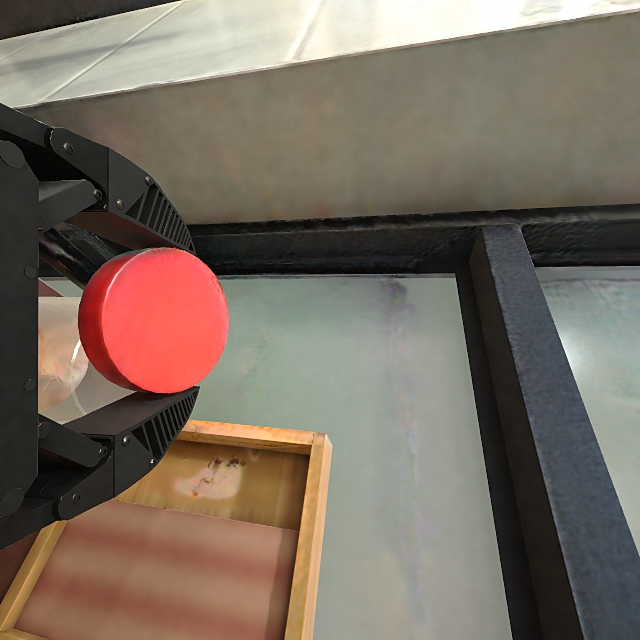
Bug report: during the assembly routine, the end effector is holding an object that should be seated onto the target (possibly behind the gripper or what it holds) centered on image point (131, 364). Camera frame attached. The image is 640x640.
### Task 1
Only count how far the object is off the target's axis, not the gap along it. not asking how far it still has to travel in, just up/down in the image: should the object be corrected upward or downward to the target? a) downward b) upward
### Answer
a
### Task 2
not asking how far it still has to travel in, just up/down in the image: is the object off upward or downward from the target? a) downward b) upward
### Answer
b
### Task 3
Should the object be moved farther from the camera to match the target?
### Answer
Yes
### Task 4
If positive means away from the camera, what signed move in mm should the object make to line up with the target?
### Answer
+4 mm
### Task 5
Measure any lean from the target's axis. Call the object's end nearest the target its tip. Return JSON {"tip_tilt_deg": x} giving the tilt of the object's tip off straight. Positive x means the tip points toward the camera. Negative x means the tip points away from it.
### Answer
{"tip_tilt_deg": -14}
